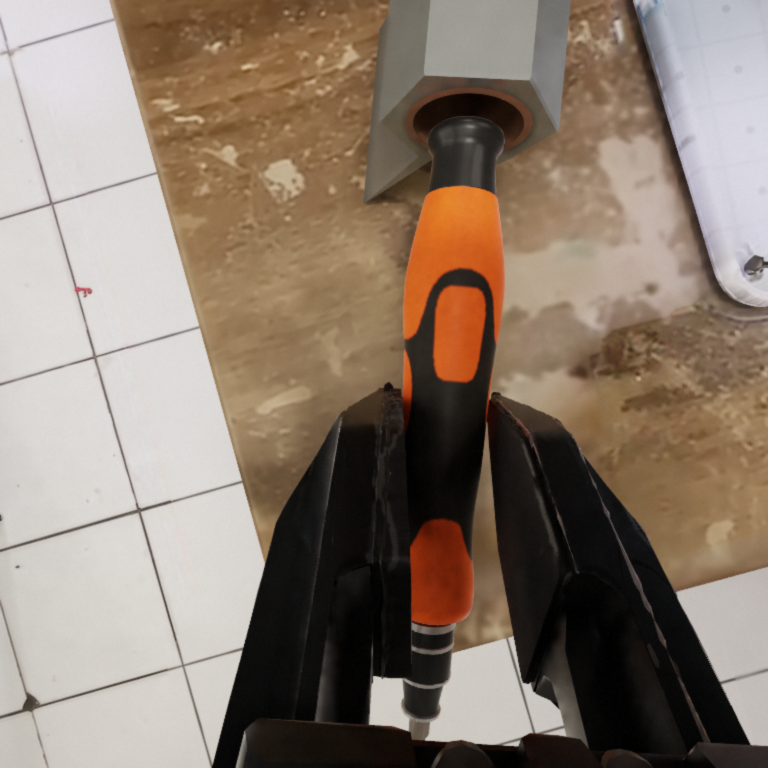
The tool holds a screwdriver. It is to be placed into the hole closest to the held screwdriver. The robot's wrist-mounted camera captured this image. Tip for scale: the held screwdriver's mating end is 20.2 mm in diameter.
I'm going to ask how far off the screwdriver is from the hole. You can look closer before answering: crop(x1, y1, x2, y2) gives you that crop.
crop(330, 0, 760, 430)
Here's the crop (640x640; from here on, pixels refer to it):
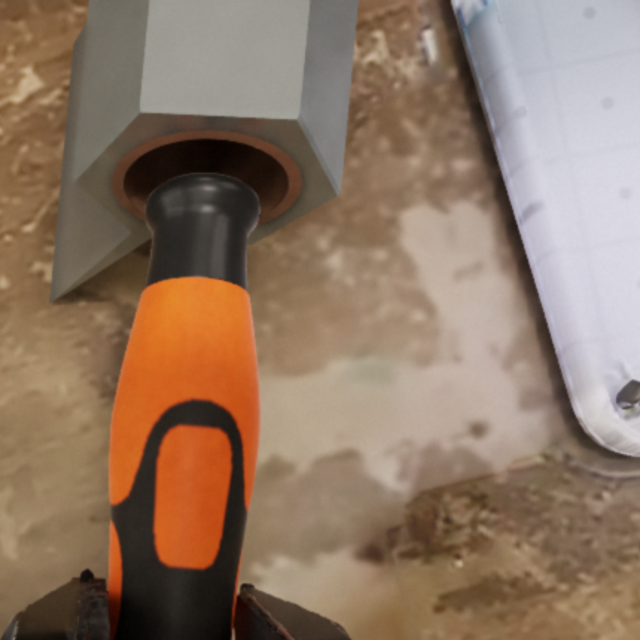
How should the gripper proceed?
It's lined up and straight, so guide it straight in.
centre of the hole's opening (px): (204, 188)
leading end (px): (203, 195)
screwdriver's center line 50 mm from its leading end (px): (174, 557)
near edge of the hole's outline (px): (209, 138)
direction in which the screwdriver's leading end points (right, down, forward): [0.08, -1.00, -0.01]
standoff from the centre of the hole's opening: 1.4 mm
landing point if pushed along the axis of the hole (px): (203, 185)
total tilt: 1.2°
